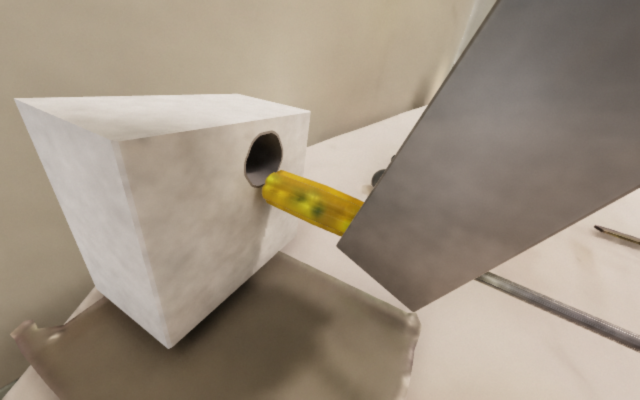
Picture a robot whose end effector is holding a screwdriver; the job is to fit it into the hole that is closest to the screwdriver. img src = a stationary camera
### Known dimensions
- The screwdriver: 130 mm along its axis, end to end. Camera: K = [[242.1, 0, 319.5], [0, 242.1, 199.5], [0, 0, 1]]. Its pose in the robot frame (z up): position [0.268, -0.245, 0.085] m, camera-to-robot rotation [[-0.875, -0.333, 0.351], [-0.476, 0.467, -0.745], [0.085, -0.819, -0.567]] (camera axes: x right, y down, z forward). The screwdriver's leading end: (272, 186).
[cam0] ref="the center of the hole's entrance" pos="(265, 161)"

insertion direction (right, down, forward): [-0.88, -0.33, 0.35]
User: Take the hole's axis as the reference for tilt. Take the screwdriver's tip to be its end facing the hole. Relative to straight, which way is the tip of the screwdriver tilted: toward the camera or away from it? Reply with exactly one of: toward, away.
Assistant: away
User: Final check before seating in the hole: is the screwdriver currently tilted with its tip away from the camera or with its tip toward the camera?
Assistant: It is tilted with its tip 8° away from the camera.
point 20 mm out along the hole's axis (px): (319, 179)
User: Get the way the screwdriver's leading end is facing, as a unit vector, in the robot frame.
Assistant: [0.99, -0.12, -0.06]
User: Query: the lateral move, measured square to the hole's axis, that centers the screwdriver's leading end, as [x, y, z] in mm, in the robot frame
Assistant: [0.0, -0.1, 8.7]
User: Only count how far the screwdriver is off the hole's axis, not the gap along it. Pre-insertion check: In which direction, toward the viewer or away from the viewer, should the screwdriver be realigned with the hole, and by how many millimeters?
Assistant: Toward the viewer, 5.0 mm
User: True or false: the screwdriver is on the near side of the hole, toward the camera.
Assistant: False
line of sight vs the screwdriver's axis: 50 deg
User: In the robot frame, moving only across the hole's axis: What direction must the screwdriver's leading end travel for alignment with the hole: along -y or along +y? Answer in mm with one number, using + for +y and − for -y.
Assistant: -0.1
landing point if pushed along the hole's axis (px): (266, 184)
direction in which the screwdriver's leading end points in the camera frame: [-0.82, -0.34, 0.47]
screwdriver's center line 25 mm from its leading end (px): (333, 212)
